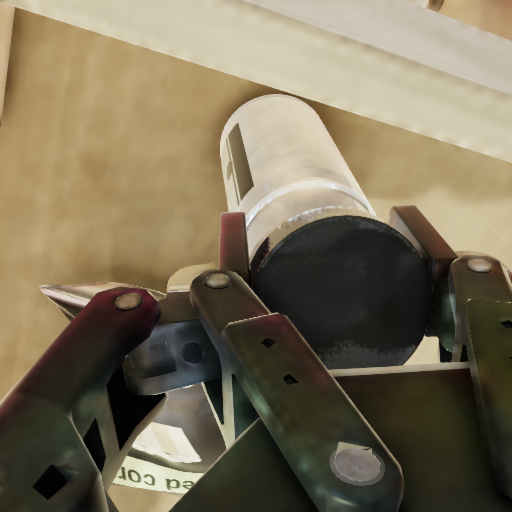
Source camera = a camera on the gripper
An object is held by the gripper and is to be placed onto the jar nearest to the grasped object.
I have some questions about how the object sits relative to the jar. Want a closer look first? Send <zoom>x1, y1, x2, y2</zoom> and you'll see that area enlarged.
<zoom>190, 140, 450, 400</zoom>
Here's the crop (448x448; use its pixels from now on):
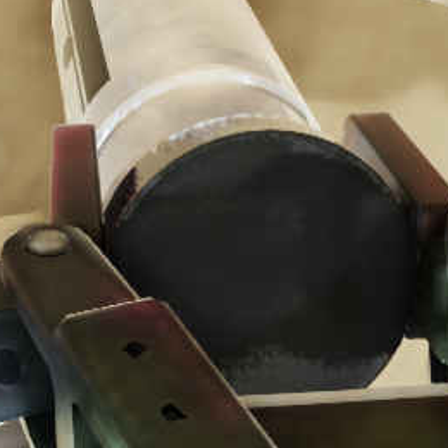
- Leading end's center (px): (242, 261)
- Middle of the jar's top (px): (219, 229)
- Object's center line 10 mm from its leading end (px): (258, 284)
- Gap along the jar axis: 10 mm
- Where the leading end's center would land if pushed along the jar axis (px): (229, 223)
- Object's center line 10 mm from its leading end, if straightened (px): (257, 304)
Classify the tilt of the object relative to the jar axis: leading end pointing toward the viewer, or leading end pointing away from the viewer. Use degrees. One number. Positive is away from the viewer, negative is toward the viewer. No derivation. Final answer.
18
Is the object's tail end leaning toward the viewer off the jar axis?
Yes
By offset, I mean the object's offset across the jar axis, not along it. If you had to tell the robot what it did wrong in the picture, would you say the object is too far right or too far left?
I'd say it's too far right.
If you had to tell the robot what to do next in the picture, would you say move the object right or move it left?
I'd say move it left.
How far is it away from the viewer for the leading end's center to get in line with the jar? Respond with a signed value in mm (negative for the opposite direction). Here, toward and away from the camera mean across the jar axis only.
1
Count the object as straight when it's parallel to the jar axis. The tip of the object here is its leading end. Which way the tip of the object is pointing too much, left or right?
It points too much to the left.
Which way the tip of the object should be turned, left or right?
It should be turned to the right.
